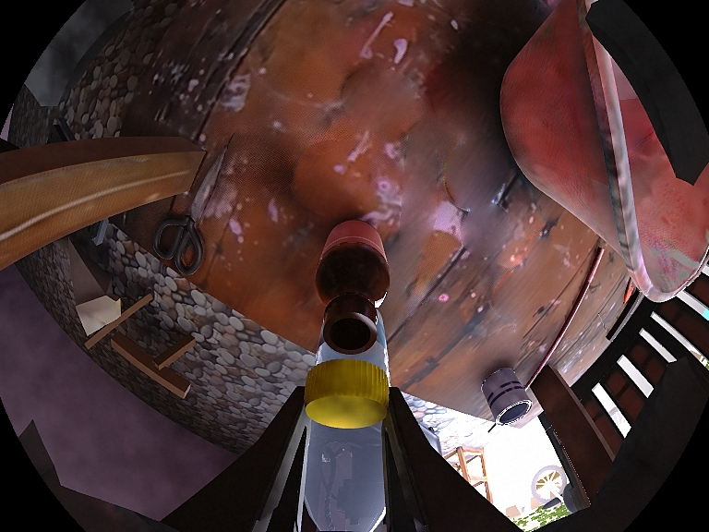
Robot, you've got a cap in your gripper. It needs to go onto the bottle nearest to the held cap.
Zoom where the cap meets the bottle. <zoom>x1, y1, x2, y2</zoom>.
<zoom>270, 290, 420, 440</zoom>
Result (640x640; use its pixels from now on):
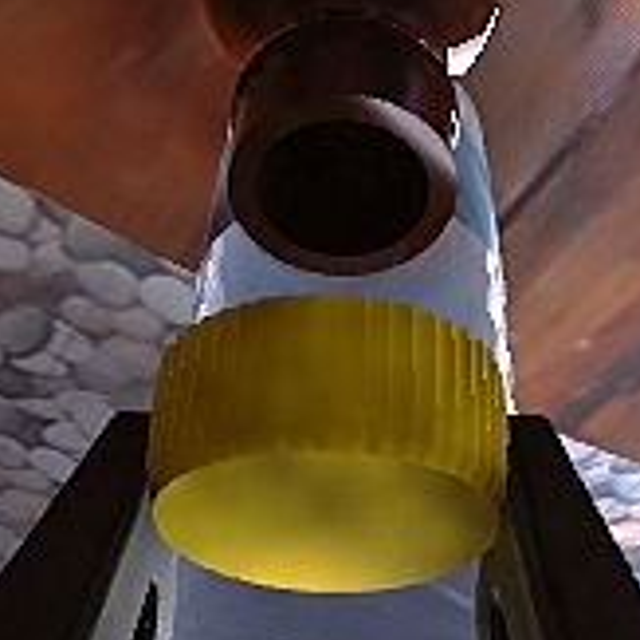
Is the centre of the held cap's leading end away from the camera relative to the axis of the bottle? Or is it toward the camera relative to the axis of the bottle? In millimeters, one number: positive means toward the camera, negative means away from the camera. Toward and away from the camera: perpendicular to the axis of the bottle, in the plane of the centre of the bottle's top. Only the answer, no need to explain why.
-2.1
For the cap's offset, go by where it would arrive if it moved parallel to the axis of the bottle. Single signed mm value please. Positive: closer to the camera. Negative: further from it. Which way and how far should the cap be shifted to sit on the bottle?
2.1
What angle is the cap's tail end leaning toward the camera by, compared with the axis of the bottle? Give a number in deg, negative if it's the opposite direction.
-10
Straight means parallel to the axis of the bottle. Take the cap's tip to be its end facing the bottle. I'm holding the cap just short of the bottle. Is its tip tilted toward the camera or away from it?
Toward the camera.
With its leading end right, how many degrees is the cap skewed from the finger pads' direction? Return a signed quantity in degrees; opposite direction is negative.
0
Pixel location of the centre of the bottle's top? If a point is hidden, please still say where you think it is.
[342, 191]
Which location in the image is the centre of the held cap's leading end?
[330, 393]
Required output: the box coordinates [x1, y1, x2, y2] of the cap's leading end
[158, 292, 503, 470]
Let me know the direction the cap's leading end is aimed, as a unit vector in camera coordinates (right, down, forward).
[0.01, -0.54, 0.84]
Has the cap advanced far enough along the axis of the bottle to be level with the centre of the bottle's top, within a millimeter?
No
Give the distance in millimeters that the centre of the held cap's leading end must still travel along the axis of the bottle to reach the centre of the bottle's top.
27.5 mm
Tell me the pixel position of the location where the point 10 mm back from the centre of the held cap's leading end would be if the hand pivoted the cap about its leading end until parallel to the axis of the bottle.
[326, 479]
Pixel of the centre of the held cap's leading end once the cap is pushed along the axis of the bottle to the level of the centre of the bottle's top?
[339, 205]
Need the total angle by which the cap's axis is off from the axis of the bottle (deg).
10°
